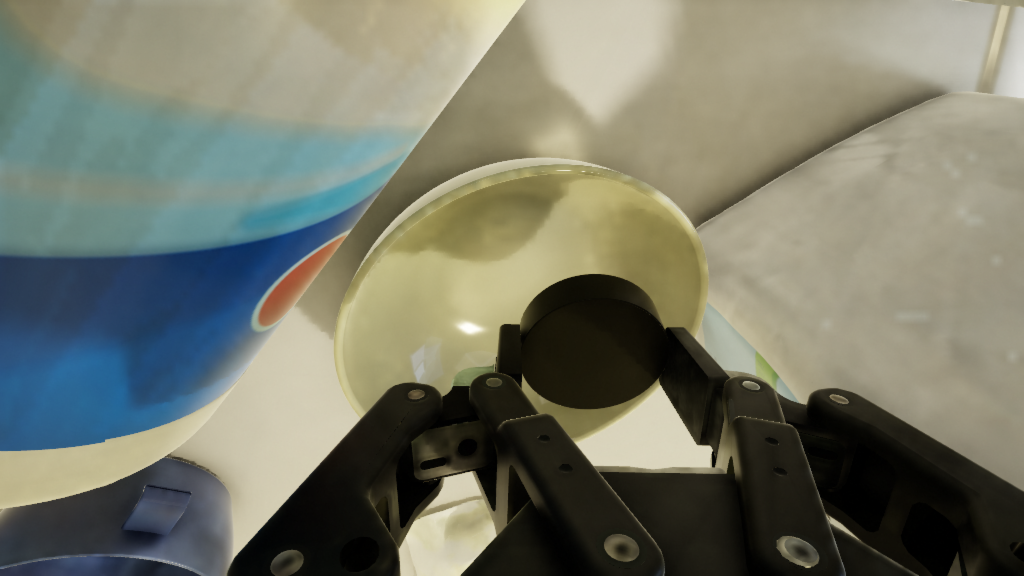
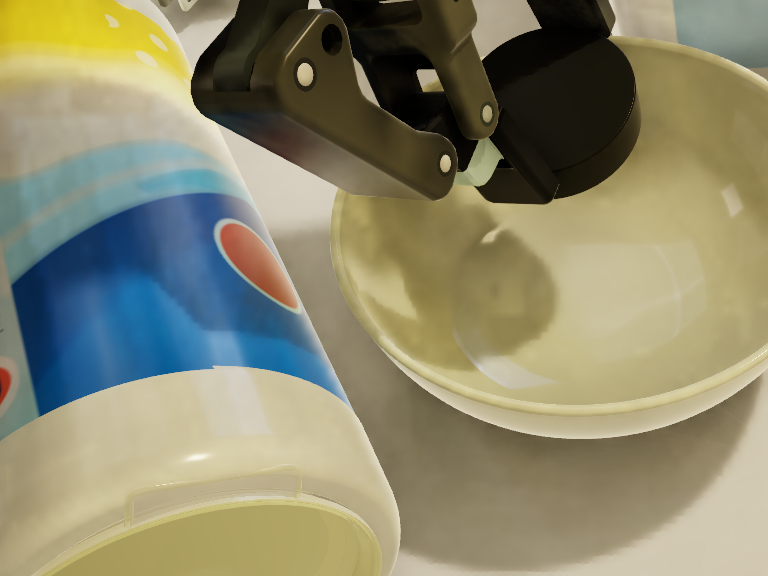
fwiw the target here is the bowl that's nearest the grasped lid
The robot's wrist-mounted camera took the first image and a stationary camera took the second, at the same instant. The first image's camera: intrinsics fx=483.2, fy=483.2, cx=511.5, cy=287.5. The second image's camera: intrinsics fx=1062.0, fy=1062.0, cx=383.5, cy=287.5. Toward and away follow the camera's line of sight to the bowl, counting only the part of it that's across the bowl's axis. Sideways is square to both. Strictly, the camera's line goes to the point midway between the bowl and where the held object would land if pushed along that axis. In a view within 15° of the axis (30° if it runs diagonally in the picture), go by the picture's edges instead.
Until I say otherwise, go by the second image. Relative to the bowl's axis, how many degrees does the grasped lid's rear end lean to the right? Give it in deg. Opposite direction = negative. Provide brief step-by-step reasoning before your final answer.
Leading end at x=554, y=126
10 mm back along its center line: x=547, y=106
If it were straight, that would be at x=552, y=99
The difference has a component of 4.7 px to the left
At about 3.64 px/mm, that's 4.7 / 3.64 = 1.3 mm
Its rear end leans asin(1.3 / 10) = 7° that way, so its leading end points to the right
=> -7
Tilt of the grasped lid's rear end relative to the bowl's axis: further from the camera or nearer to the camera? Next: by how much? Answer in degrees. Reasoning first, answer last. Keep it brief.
If it were straight, the grasped lid would be seen about 47° from end-on
It's seen about 36° from end-on
Its rear end leans 47 - 36 = 11° nearer to the camera, so its leading end points further from the camera
=> Nearer, 11°
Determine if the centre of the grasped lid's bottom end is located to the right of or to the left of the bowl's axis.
Left
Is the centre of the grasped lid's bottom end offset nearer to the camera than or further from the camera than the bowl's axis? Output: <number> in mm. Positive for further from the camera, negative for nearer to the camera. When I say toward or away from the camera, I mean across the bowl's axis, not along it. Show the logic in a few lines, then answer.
The second image: leading end at x=554, y=126, bowl at x=575, y=198
The first image: leading end at x=588, y=331, bowl at x=533, y=346
Let g be the gap along the axis, d the offset away from the second image's camera, and s the offset to the right in the second image
s ≈ -4.3 mm
In the second image it looks 20.9 mm out along the axis: 0.69 g + 0.73 d + 0.01 s = 20.9
In the first image it looks 19.9 mm across the axis (right is positive): 1.0 d + 0.09 s = 19.9
Solving: g = 8.9 mm, d = 20.3 mm
=> 20.3
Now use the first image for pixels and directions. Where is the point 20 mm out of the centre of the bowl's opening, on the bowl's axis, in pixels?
x=549, y=386
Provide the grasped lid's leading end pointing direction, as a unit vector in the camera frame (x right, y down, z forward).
[0.00, -0.57, 0.82]
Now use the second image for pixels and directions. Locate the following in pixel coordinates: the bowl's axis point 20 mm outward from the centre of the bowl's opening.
x=571, y=146
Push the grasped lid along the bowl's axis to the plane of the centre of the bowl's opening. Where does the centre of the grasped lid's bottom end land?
x=556, y=148
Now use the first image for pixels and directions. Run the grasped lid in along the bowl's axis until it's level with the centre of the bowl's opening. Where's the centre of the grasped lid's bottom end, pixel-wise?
x=579, y=315
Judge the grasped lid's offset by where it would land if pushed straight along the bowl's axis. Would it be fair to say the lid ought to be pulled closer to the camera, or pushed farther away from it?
pushed
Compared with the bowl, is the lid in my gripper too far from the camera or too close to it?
It's too close to the camera.
